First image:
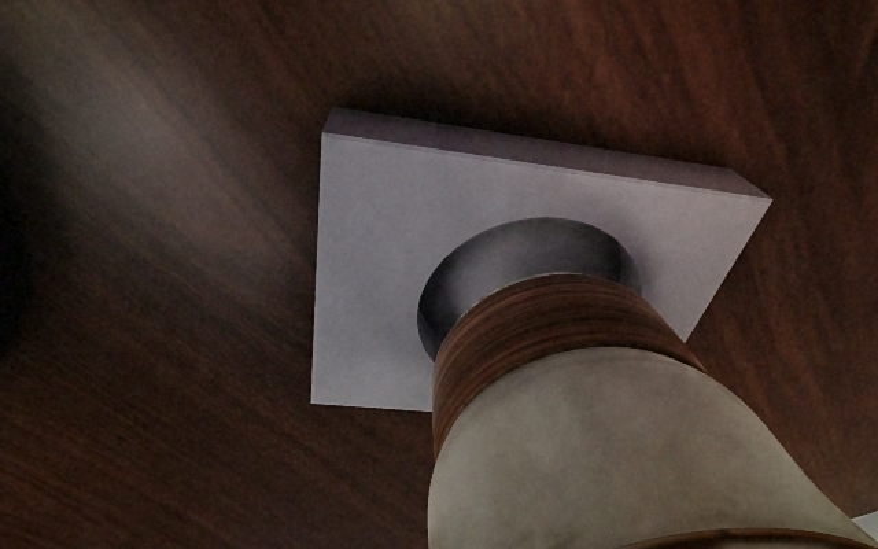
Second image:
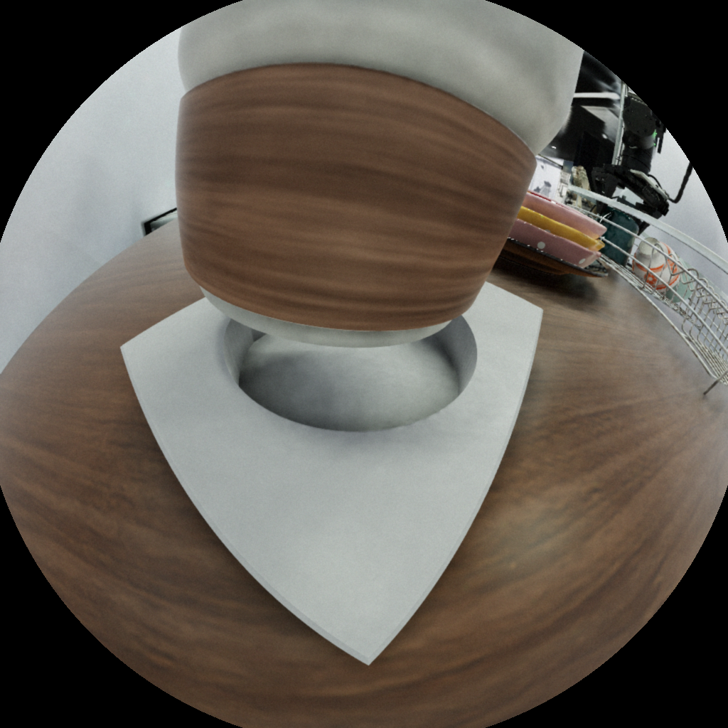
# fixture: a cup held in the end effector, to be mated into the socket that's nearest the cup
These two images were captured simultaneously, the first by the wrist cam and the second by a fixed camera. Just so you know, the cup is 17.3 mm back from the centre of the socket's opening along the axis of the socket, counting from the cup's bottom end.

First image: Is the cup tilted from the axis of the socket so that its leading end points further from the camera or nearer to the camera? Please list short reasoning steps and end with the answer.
If it were straight, the cup would be seen about 48° from end-on
It's seen about 40° from end-on
Its rear end leans 48 - 40 = 8° nearer to the camera, so its leading end points further from the camera
Answer: Further

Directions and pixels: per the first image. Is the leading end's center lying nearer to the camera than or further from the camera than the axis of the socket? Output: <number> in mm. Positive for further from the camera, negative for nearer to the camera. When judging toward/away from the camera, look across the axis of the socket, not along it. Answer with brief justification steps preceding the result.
The first image: leading end at [546, 367], socket at [528, 316]
The second image: leading end at [332, 260], socket at [351, 319]
Let g be the gap along the axis, d the offset away from the first image's camera, and s the offset to the right in the first image
s ≈ 0.3 mm
In the first image it looks 15.8 mm out along the axis: 0.67 g + 0.74 d = 15.8
In the second image it looks -5.7 mm across the axis (right is positive): -0.99 d - 0.15 s = -5.7
Solving: g = 17.3 mm, d = 5.7 mm
Answer: +5.7

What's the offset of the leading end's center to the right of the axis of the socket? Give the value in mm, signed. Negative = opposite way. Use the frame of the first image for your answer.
+0.3

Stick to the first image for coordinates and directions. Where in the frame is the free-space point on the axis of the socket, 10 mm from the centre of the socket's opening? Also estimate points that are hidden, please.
[535, 337]

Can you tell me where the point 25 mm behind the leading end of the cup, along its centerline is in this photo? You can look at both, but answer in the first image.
[569, 428]

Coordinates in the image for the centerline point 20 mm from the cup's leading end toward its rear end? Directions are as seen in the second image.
[347, 182]

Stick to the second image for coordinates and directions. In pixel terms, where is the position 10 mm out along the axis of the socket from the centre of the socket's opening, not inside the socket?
[353, 287]

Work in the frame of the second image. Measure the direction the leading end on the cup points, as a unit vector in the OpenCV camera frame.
[-0.21, 0.67, 0.71]

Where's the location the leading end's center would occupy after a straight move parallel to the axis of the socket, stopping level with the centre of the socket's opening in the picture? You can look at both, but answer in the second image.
[331, 317]

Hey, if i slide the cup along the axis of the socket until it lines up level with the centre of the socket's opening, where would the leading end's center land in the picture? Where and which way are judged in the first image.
[533, 328]

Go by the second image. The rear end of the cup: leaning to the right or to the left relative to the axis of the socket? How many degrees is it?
8° right

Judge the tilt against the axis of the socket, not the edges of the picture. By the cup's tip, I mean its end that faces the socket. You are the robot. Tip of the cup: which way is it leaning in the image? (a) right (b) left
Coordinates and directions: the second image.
b
